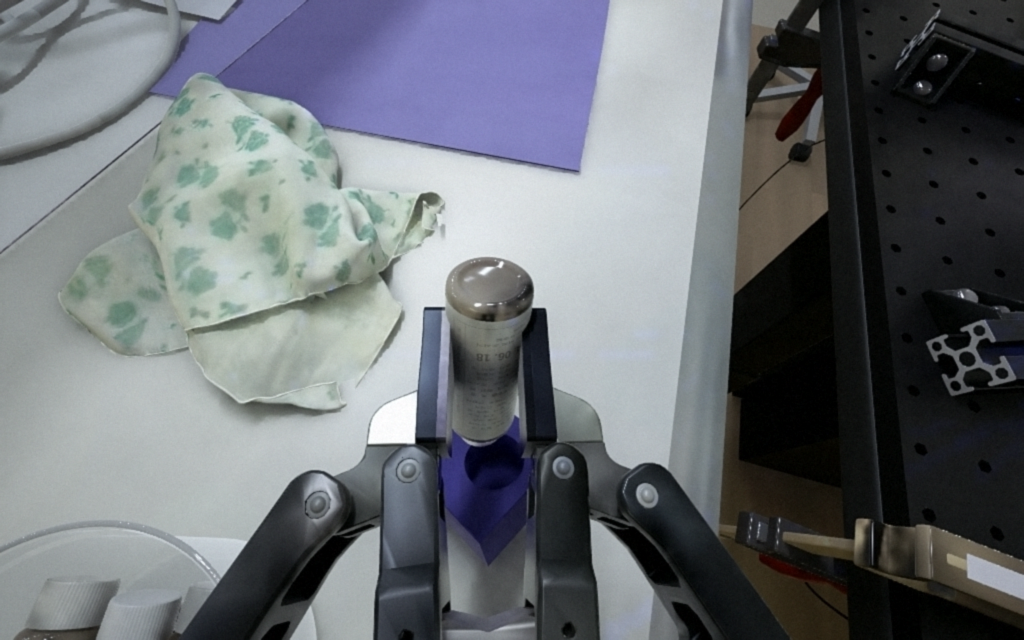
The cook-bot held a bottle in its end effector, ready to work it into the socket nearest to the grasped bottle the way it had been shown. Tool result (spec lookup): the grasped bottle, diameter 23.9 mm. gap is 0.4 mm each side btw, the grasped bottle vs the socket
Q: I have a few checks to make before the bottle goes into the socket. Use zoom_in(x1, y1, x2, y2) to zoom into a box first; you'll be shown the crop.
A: zoom_in(310, 240, 600, 530)
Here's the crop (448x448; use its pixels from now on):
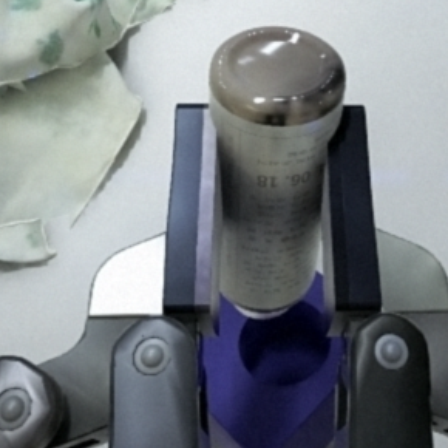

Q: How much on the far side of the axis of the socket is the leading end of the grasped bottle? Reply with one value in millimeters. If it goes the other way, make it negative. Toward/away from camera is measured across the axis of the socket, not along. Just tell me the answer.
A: 1.7

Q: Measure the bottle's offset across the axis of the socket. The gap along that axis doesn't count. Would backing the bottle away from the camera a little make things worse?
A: Yes

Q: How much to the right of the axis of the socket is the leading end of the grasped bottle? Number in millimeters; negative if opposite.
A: -2.4

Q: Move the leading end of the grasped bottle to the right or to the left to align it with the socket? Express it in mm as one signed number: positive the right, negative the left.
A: 2.4

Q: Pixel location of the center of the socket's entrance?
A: [284, 340]

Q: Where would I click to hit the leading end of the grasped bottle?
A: [262, 289]

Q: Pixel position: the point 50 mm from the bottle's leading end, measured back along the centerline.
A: [273, 144]

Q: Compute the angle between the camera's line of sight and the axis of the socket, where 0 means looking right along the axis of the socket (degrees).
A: 29°

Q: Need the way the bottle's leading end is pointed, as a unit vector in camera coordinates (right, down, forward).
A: [-0.09, 0.72, 0.69]

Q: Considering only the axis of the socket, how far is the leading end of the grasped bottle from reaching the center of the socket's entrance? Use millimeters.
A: 23.2 mm

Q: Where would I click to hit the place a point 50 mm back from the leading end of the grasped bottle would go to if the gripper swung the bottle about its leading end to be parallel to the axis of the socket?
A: [227, 146]

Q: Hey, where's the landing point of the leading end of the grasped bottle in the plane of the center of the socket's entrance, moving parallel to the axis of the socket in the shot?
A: [274, 337]
